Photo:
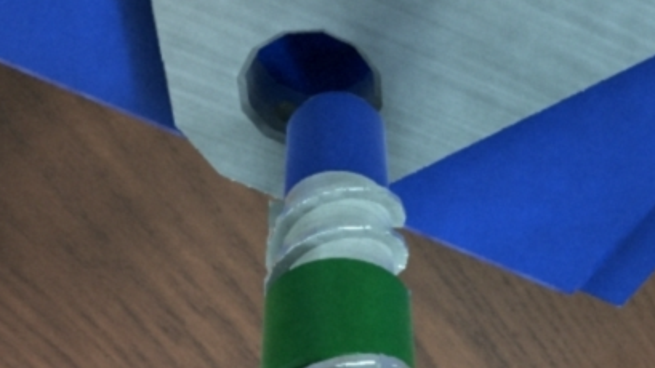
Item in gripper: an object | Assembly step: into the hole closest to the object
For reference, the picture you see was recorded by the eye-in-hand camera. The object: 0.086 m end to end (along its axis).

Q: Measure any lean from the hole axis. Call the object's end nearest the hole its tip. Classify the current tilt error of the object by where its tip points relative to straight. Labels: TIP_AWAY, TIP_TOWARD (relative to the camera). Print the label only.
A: TIP_TOWARD
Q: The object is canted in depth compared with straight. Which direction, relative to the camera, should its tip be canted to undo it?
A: Away from the camera
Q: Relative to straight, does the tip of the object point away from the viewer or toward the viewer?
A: toward
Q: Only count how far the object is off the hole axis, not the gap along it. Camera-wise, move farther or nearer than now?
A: Nearer
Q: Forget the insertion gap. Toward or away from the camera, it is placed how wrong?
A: Too far away from the camera
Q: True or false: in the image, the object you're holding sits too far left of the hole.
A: False
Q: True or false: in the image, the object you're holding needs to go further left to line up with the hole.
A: True
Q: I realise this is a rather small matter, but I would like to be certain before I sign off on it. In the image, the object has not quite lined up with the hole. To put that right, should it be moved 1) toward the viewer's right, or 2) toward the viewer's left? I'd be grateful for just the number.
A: 2
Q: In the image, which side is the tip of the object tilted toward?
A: Left
